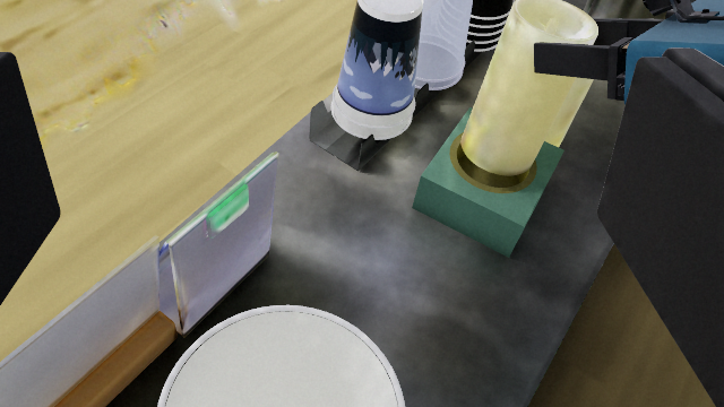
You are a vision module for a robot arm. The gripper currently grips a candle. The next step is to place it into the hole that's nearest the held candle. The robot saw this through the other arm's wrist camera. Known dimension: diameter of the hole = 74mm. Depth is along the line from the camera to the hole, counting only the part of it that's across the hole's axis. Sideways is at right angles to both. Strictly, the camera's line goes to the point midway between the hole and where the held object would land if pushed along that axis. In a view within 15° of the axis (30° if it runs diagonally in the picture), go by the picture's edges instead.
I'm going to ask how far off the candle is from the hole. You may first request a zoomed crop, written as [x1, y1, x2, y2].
[360, 0, 620, 260]
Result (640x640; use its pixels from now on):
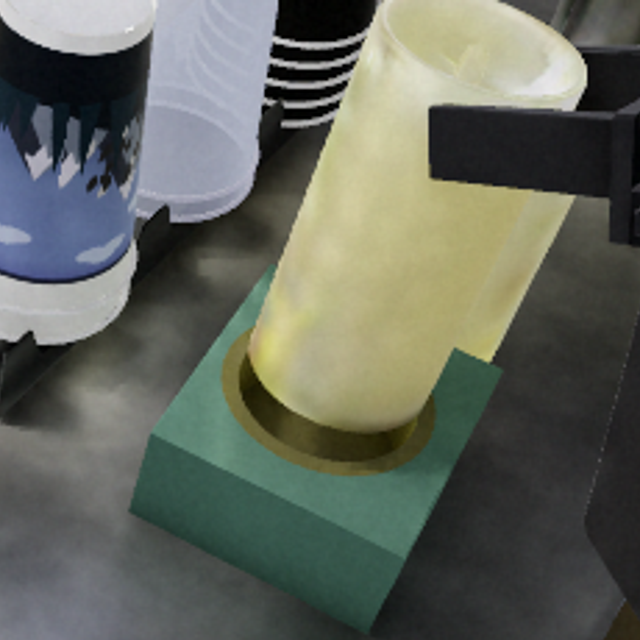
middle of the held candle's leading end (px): (335, 372)
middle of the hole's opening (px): (328, 392)
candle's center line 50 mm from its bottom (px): (380, 272)
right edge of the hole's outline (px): (416, 425)
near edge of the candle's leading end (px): (315, 424)
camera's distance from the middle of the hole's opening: 63.7 cm
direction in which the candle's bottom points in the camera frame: [-0.19, 0.70, 0.69]
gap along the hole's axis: 13 mm
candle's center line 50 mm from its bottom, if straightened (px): (372, 280)
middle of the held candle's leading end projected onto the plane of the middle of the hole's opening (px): (327, 394)
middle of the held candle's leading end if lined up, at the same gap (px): (337, 370)
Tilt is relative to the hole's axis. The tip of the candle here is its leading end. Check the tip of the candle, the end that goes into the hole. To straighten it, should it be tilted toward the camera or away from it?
Away from it
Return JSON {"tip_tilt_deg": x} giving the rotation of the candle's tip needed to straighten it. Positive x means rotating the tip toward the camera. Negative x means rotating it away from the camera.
{"tip_tilt_deg": -8}
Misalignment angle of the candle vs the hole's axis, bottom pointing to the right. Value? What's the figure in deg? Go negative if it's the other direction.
-2
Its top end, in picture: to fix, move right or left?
left
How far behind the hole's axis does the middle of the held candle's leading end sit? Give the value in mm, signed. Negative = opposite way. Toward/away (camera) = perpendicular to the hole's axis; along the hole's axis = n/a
-1
